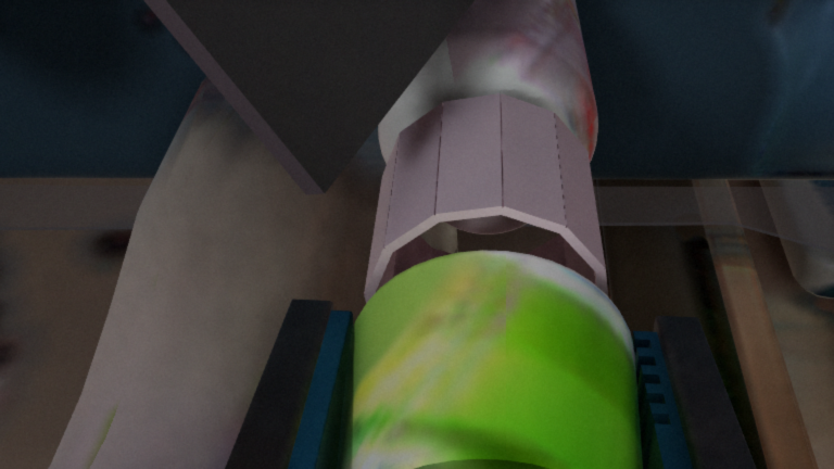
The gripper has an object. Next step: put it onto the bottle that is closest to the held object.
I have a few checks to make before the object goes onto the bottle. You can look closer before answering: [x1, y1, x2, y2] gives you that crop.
[310, 69, 710, 469]
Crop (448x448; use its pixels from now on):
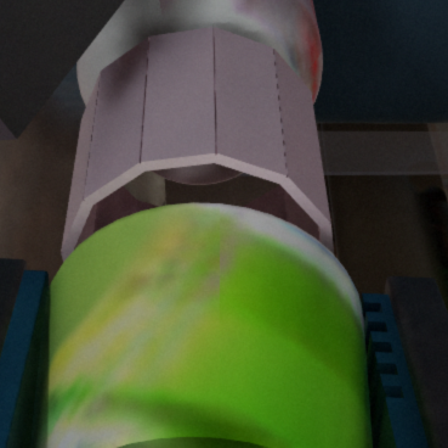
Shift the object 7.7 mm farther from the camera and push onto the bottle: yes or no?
No. That move goes the wrong way. Move the object 7.7 mm closer to the camera. Then slide it straight on.
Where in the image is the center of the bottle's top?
[199, 266]
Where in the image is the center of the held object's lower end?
[201, 323]
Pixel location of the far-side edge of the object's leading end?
[200, 428]
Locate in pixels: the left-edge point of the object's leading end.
[44, 320]
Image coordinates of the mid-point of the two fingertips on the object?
[200, 344]
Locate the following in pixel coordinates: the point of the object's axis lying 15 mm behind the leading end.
[200, 413]
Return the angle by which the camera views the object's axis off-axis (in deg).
44 deg
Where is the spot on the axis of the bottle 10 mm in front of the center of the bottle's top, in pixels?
[198, 322]
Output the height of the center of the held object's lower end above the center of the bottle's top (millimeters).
2.3 mm
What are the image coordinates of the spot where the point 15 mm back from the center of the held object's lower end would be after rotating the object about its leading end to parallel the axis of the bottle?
[200, 413]
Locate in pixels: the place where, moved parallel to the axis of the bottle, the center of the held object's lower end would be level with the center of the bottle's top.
[201, 311]
